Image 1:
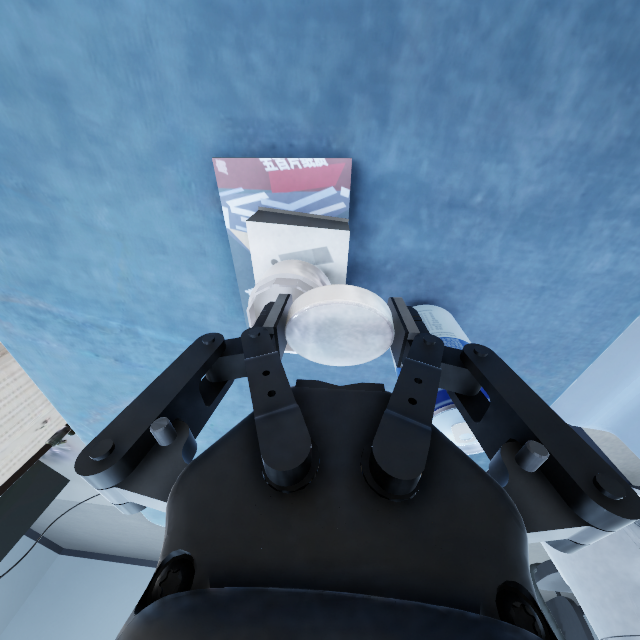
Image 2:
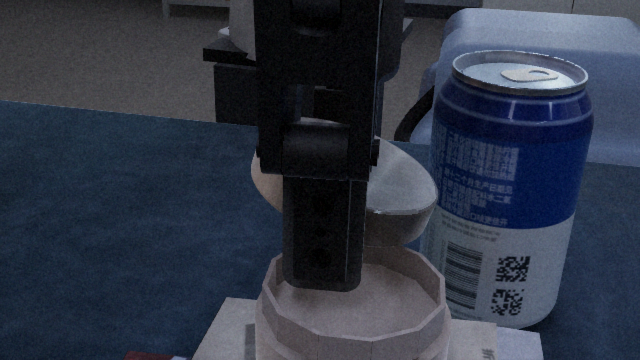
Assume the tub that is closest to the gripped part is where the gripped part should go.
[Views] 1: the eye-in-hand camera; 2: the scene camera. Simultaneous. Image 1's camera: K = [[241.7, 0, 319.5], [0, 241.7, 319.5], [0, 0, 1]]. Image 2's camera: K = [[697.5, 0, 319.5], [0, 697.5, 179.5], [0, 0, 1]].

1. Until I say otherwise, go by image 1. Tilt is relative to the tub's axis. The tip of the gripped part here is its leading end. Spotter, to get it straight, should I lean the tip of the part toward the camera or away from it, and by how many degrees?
Away from the camera, 16°
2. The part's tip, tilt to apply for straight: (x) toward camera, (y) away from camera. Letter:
y
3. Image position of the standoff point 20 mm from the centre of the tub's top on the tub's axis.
(279, 340)
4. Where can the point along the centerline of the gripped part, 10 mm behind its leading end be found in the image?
(338, 336)
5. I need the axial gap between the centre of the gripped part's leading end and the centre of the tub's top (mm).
10.2 mm
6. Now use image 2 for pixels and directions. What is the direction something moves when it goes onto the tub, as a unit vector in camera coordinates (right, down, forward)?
[-0.03, 0.90, 0.44]
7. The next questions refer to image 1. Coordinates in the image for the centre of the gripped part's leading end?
(338, 322)
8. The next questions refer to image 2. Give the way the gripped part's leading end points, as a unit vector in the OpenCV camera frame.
[-0.31, 0.85, 0.44]
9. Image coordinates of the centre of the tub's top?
(355, 280)
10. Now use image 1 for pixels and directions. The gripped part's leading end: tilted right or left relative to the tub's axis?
Left
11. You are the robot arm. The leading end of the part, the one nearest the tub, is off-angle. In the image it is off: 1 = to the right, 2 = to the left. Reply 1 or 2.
2
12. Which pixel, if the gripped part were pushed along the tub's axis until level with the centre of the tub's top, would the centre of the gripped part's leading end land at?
(339, 312)
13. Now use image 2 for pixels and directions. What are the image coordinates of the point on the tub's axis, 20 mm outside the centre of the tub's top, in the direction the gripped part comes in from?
(358, 218)
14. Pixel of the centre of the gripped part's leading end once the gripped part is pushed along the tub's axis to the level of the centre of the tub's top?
(337, 222)
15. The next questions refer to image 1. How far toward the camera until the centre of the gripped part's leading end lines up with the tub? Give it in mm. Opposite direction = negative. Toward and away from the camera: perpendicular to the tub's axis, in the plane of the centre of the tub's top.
-14.0
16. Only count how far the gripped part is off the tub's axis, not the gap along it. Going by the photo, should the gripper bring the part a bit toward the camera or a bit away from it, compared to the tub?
A bit away from the camera, 14.0 mm.
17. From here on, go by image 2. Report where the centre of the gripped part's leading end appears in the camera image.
(338, 194)
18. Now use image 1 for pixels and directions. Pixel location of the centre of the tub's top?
(286, 321)
